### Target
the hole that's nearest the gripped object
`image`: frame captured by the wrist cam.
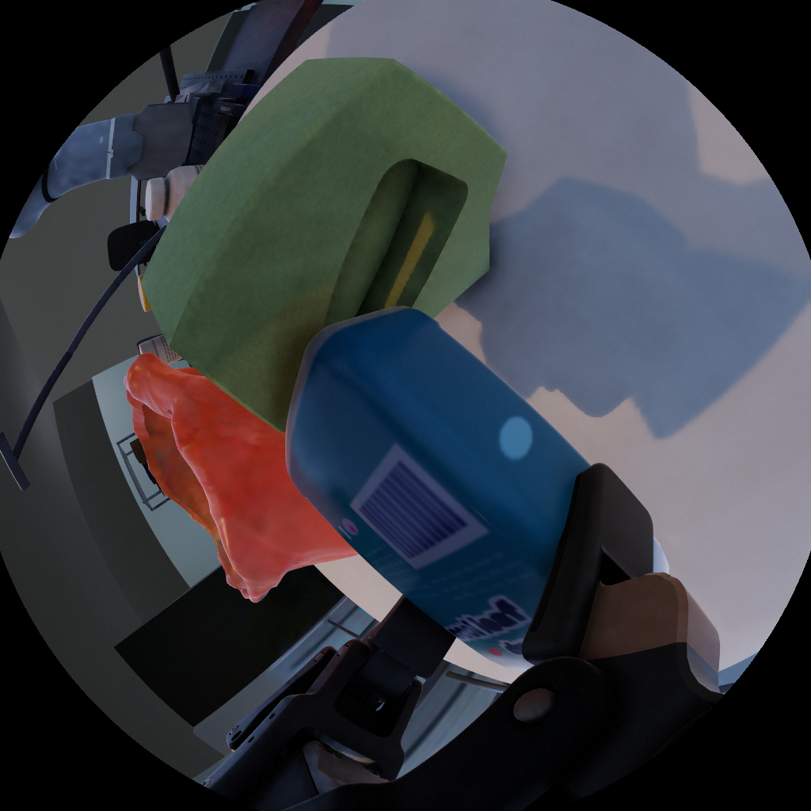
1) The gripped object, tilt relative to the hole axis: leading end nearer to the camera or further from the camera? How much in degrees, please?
further, 1 degree

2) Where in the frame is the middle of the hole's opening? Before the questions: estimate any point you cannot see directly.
(389, 283)

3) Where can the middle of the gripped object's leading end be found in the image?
(332, 393)

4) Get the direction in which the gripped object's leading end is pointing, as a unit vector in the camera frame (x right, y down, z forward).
[-0.71, -0.67, 0.20]

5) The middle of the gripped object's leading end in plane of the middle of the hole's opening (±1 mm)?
no

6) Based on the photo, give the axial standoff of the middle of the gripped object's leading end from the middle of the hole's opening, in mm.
7.9 mm

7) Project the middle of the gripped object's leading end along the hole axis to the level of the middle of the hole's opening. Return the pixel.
(313, 375)

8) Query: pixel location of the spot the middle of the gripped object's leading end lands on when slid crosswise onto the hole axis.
(411, 299)
